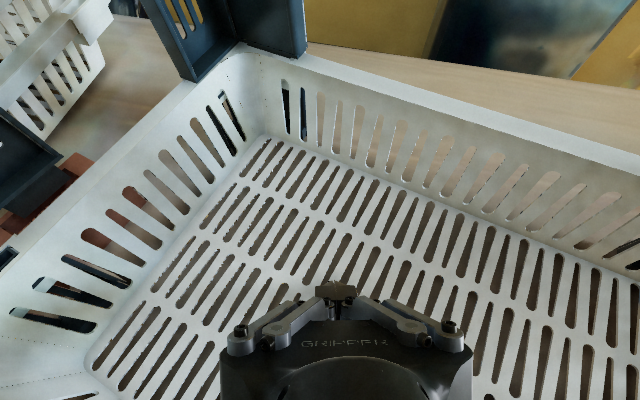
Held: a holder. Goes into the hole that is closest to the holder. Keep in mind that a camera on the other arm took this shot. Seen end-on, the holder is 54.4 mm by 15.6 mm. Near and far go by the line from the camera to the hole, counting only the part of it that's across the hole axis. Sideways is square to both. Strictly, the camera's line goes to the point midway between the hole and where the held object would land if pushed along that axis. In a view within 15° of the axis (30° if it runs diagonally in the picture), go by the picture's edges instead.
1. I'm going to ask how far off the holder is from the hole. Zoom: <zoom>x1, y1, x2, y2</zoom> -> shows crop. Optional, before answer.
<zoom>0, 110, 160, 270</zoom>
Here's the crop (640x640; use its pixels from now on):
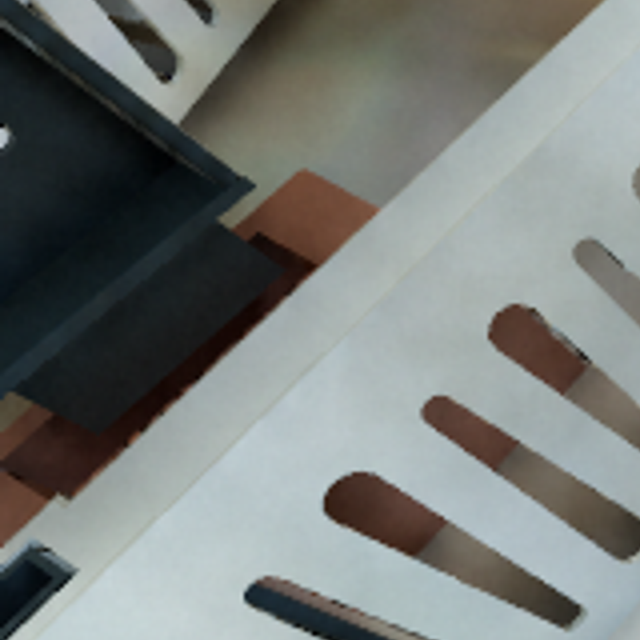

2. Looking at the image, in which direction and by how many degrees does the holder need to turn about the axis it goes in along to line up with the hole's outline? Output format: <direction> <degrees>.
counterclockwise 1.9

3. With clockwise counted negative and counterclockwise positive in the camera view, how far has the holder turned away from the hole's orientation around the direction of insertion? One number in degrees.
-1.9°

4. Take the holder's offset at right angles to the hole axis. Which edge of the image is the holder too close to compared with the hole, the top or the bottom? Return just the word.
top

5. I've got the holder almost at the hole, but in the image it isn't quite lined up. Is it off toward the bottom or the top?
top

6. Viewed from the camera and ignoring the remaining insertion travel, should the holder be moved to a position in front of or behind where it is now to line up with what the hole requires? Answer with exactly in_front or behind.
behind

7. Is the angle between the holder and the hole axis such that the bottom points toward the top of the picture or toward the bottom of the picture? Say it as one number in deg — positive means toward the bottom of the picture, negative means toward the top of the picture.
0.2

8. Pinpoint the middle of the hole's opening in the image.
(163, 360)

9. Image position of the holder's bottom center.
(181, 339)

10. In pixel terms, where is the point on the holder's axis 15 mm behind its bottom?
(106, 293)

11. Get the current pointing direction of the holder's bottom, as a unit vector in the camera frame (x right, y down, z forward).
[0.05, 0.50, 0.86]

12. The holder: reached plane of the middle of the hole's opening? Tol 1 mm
no

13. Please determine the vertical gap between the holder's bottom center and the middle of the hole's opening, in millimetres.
4 mm

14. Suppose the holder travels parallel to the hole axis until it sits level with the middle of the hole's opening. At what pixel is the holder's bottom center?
(199, 350)
